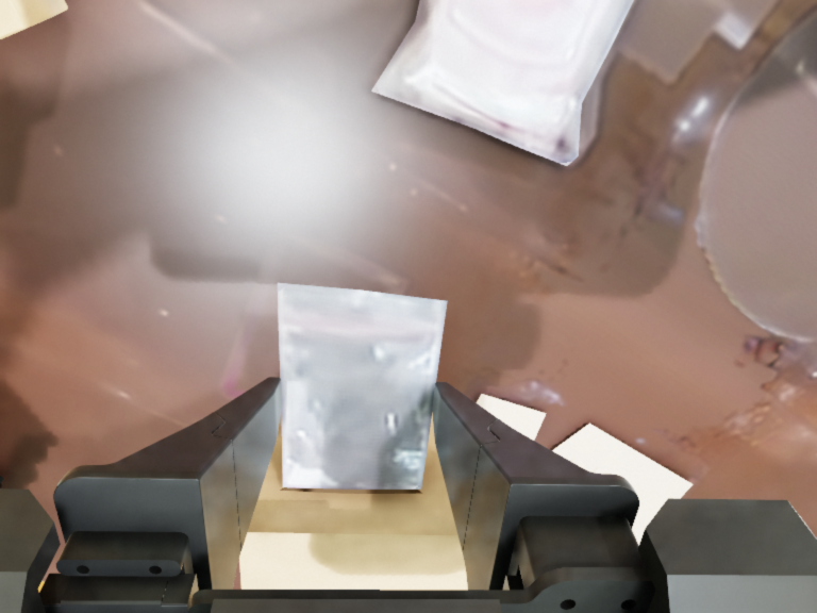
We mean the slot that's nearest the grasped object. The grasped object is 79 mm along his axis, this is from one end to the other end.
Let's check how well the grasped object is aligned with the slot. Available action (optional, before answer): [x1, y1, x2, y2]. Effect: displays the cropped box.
[190, 240, 500, 550]
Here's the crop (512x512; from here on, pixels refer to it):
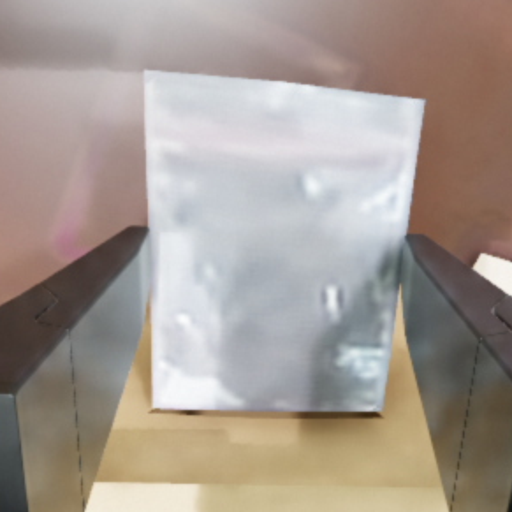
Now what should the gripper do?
Shift the grasped object 3.1 mm away from the viewer. Then push it straight in.
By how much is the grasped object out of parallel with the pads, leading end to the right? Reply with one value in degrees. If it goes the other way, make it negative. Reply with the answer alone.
1
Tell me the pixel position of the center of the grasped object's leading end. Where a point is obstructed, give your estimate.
[268, 410]
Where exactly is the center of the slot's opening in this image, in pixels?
[267, 412]
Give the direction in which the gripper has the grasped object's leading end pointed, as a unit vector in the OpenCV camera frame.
[-0.06, 0.87, 0.49]
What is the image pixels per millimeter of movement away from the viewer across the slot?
3.4
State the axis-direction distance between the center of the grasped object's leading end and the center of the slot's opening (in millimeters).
3.6 mm
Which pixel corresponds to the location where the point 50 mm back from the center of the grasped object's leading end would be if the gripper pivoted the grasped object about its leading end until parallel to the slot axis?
[278, 212]
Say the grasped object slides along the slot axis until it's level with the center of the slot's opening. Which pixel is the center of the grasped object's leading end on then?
[267, 422]
